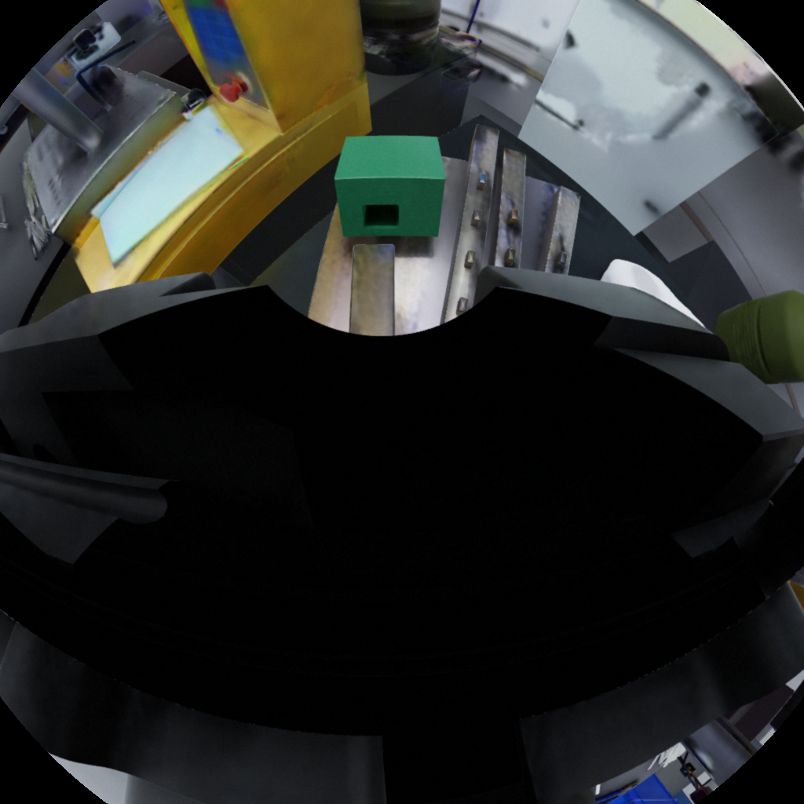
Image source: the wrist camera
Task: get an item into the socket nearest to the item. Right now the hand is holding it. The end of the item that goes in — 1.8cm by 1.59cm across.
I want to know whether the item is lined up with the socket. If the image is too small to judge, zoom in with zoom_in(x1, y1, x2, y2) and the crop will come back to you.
zoom_in(260, 110, 460, 310)
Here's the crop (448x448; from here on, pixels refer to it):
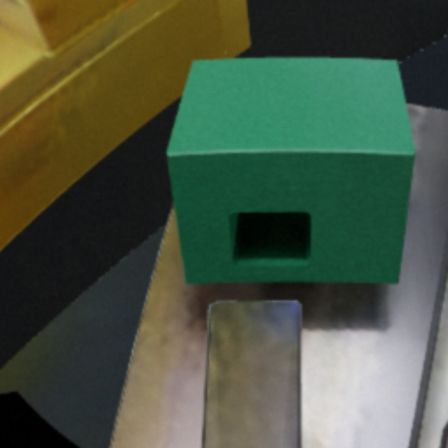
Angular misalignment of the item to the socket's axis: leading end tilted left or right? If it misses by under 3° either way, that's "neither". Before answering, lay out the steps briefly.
Leading end at (256, 320)
20 mm back along its center line: (254, 404)
If it were straight, that would be at (252, 392)
The difference has a component of 3.0 px right
At about 5.25 px/mm, that's 3.0 / 5.25 = 0.6 mm
Its rear end leans asin(0.6 / 20) = 2° that way, so its leading end points left
Answer: neither
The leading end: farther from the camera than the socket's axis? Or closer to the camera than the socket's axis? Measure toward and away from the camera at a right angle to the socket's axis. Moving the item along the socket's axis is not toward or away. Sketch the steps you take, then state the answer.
Leading end at (256, 320), socket at (270, 239)
Gap along the axis ≈ 34.8 mm
Pushed straight in, it lands at (263, 222)
Its miss has a component of 17.2 px closer to the camera
Scale that way ≈ 3.25 px/mm
Offset = 17.2 / 3.25 = 5.3 mm
Answer: closer
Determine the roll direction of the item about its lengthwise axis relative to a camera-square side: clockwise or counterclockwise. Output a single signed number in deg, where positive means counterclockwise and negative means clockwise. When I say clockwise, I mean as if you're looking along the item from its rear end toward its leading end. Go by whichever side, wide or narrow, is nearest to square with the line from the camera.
3
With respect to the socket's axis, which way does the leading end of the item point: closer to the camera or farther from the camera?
closer
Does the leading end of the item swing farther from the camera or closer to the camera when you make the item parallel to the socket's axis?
farther
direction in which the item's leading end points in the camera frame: [-0.01, -0.98, 0.18]
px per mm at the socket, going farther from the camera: 3.2
